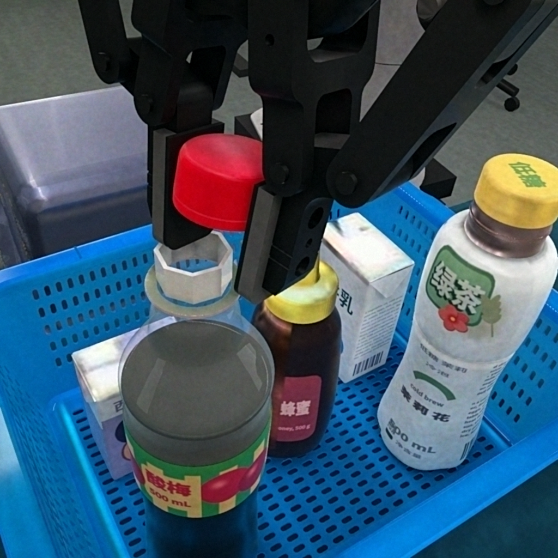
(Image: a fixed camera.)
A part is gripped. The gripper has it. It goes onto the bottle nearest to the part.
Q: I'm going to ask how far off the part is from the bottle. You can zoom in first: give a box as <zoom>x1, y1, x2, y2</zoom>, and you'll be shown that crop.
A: <zoom>70, 60, 360, 350</zoom>
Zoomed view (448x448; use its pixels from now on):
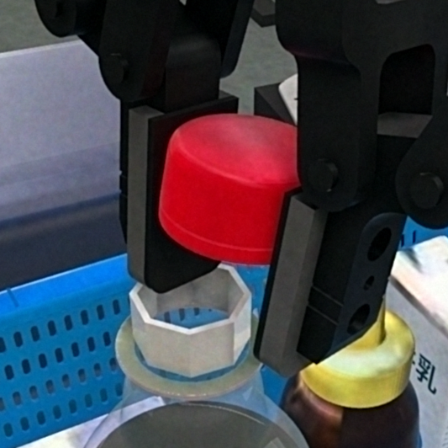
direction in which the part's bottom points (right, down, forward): [-0.17, 0.81, 0.57]

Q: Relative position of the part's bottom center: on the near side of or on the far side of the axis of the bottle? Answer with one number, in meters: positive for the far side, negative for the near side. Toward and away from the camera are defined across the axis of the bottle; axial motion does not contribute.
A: -0.0091

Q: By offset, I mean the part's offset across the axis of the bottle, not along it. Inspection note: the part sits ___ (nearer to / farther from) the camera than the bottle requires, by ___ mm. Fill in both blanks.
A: Nearer to, 9.1 mm

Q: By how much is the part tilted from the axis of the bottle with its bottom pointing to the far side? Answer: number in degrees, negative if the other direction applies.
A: -7

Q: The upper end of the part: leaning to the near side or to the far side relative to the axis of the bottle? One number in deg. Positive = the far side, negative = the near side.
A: +7
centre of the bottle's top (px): (190, 293)
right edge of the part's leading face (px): (322, 230)
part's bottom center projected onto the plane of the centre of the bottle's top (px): (240, 322)
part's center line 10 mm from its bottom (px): (248, 174)
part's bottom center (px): (241, 222)

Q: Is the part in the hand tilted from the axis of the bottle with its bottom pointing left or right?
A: left

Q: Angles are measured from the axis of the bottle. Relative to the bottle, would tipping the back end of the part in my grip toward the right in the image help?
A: No
